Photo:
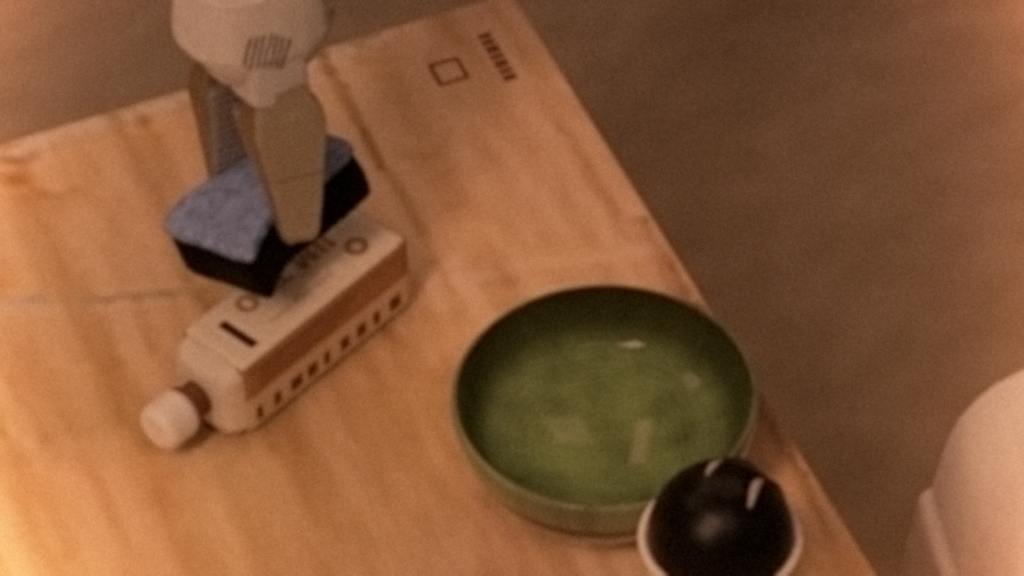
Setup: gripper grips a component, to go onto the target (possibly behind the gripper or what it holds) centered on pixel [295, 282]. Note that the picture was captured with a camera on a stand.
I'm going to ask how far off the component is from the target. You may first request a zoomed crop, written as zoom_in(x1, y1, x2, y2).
zoom_in(30, 40, 450, 460)
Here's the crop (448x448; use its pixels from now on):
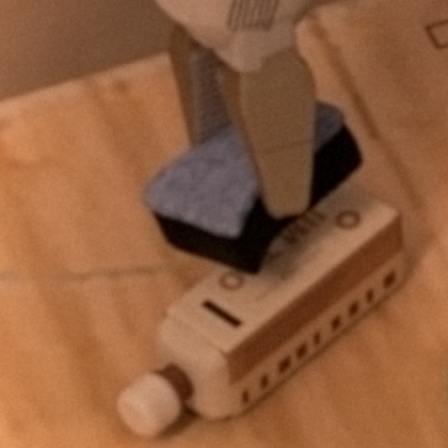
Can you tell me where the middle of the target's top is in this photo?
[283, 258]
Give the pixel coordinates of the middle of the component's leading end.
[265, 203]
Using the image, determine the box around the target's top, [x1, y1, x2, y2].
[165, 172, 398, 348]
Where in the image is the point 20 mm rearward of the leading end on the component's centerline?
[253, 179]
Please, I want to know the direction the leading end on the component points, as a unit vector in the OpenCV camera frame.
[0.31, 0.67, 0.68]
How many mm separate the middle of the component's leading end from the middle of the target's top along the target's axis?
40.4 mm
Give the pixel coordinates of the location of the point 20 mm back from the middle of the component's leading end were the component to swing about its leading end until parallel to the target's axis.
[263, 179]
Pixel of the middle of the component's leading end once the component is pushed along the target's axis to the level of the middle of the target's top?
[270, 250]
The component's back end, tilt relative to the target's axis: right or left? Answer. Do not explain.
Left
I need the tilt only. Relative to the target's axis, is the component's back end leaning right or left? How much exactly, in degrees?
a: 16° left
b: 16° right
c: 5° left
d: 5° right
a
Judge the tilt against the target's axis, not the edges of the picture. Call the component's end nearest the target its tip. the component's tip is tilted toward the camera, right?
yes
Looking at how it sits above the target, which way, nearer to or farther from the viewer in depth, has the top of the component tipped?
Away from the viewer
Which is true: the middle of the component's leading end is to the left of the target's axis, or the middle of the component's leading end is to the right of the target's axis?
Left
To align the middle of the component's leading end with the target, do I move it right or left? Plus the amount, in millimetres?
6.8 mm right
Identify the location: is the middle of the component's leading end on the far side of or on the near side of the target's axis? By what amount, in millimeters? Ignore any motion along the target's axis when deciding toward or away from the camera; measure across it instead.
7.6 mm to the far side
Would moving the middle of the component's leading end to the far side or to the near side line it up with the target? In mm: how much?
7.6 mm to the near side
